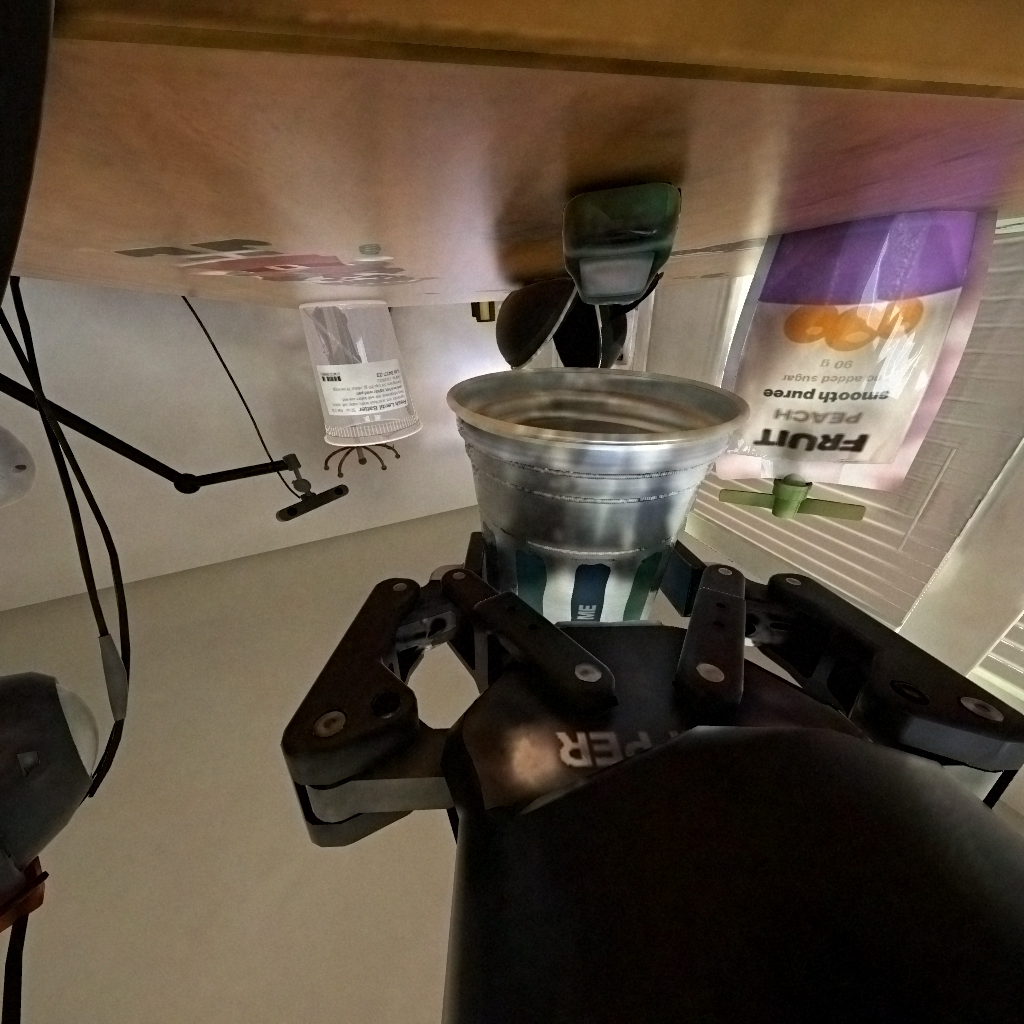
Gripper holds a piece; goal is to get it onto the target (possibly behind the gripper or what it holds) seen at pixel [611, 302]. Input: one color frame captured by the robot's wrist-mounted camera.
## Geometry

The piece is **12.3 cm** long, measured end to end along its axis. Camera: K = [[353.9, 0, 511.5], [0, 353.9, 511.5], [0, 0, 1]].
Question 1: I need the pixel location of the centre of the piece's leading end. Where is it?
(588, 389)
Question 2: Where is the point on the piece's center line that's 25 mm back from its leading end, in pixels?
(581, 457)
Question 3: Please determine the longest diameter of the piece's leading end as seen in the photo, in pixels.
305
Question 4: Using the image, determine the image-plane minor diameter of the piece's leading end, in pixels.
68
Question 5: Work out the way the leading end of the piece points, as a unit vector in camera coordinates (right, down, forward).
[0.00, -0.86, -0.51]
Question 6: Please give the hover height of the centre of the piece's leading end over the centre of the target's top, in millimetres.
25.1
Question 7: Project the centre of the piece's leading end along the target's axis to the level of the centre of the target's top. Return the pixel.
(592, 303)
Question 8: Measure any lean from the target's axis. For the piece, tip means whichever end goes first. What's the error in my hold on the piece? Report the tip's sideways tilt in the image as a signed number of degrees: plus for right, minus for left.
4°
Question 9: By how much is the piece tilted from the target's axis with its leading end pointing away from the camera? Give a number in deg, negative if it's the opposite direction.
-1
